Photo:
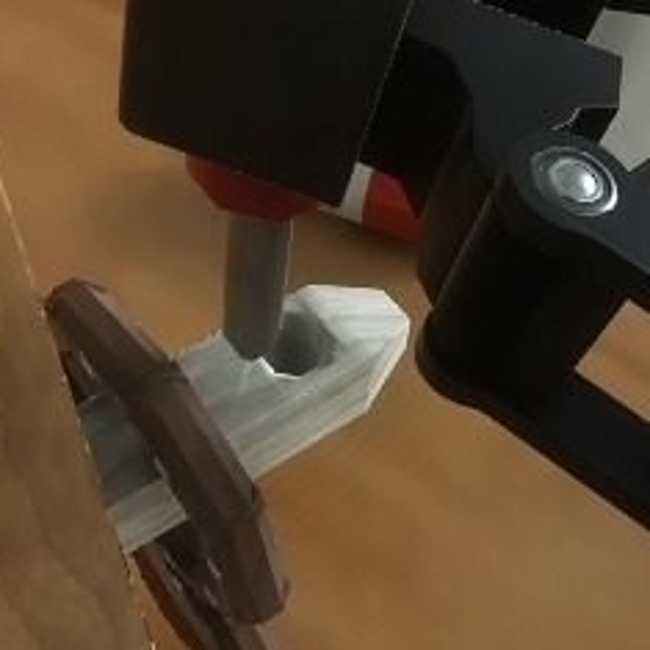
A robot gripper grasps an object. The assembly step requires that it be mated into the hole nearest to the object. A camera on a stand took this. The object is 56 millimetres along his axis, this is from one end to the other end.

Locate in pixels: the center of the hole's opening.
(292, 344)
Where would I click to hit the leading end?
(250, 353)
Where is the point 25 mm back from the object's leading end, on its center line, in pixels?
(263, 187)
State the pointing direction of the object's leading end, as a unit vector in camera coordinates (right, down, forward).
[-0.18, 0.58, 0.80]
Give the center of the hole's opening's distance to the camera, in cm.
11.7 cm
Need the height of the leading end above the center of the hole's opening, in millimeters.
3.0 mm
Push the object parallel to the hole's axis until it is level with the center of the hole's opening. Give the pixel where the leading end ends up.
(250, 368)
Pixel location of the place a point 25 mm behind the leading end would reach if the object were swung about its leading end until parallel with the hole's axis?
(243, 195)
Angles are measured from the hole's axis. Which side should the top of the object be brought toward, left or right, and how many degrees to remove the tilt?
Left, 4°
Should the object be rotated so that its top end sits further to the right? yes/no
no
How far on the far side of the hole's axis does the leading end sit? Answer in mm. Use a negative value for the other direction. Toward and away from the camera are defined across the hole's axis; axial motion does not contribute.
-3.3
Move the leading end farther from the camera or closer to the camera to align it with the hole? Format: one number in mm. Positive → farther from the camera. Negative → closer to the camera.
3.3
